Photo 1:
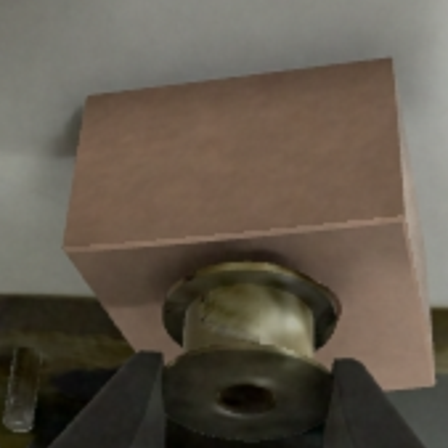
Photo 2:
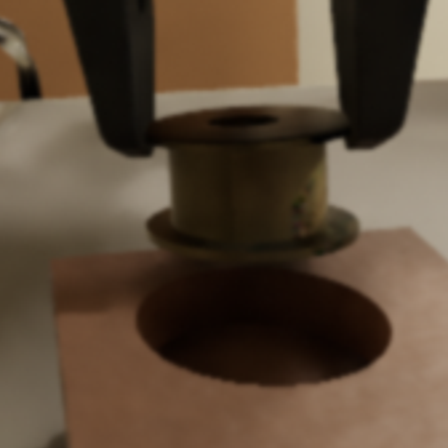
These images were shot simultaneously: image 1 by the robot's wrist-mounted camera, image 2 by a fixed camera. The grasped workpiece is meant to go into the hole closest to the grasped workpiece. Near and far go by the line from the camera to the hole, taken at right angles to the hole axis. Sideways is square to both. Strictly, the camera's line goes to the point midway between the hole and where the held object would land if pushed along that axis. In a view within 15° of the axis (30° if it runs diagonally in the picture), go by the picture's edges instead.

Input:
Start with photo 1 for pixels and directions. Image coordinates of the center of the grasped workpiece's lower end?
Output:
[249, 314]
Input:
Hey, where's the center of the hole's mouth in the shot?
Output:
[253, 311]
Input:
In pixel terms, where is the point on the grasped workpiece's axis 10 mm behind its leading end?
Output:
[246, 387]
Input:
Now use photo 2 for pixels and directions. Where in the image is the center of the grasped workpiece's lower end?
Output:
[248, 230]
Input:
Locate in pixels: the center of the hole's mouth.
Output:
[256, 319]
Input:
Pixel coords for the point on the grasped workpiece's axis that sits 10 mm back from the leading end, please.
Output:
[243, 137]
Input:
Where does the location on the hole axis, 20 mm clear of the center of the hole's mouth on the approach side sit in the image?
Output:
[248, 123]
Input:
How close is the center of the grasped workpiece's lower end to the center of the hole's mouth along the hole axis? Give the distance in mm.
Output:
5.3 mm
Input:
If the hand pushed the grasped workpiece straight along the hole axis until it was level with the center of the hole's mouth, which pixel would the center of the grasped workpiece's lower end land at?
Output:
[249, 276]
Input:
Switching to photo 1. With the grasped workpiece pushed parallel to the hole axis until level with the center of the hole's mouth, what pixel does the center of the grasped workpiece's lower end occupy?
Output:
[250, 276]
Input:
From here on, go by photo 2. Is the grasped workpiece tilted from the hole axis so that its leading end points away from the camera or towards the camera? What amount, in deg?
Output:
towards, 7°
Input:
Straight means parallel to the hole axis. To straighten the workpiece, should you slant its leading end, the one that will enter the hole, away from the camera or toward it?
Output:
away
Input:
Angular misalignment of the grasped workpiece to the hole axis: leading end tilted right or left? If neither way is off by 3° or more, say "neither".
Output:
neither
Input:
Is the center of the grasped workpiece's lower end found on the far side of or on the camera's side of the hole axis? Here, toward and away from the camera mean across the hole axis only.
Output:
far side
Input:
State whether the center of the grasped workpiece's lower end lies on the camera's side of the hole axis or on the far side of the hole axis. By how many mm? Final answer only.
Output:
far side, 9.2 mm
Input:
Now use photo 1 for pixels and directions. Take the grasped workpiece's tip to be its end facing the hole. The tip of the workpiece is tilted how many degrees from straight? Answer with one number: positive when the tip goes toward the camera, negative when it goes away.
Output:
-7°
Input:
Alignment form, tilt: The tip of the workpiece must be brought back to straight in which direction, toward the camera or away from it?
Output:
The tip must be brought back 7° toward the camera.
